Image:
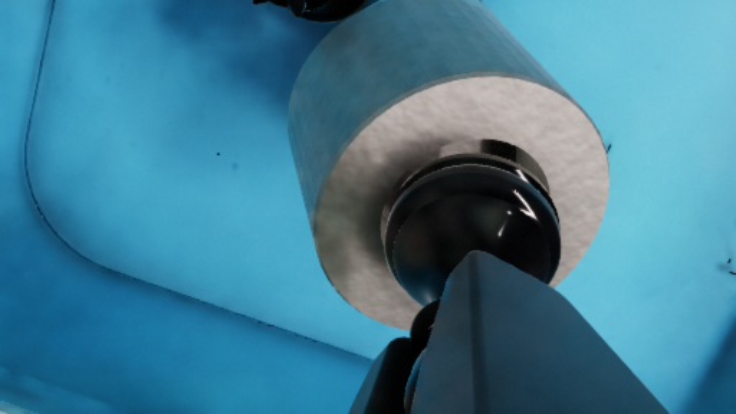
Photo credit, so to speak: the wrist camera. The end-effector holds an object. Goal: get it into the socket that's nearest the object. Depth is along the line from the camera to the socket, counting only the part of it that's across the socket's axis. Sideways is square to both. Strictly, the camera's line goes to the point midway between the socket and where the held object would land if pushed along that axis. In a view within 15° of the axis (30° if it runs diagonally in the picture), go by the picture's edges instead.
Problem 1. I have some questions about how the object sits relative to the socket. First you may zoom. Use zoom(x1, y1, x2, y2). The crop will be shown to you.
zoom(280, 30, 640, 390)
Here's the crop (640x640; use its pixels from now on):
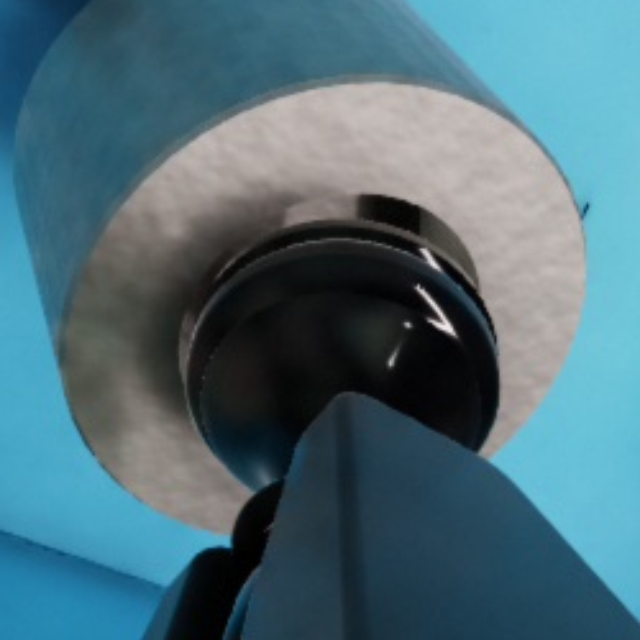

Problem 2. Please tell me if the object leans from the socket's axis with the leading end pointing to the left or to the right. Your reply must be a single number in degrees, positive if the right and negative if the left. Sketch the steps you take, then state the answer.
Leading end at (343, 343)
10 mm back along its center line: (336, 436)
If it were straight, that would be at (393, 434)
The difference has a component of 51.0 px to the left
At about 16.79 px/mm, that's 51.0 / 16.79 = 3.0 mm
Its back end leans asin(3.0 / 10) = 17° that way, so its leading end points to the right
Answer: 17

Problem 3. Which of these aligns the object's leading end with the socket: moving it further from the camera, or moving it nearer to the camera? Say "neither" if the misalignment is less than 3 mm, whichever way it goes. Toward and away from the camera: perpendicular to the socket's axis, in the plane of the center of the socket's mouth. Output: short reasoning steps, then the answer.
Leading end at (343, 343), socket at (331, 332)
Gap along the axis ≈ 3.5 mm
Pushed straight in, it lands at (327, 314)
Its miss has a component of 18.0 px nearer to the camera
Scale that way ≈ 11.75 px/mm
Offset = 18.0 / 11.75 = 1.5 mm
Answer: neither
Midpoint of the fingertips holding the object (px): (340, 535)
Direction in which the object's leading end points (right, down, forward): [0.14, -0.54, 0.83]
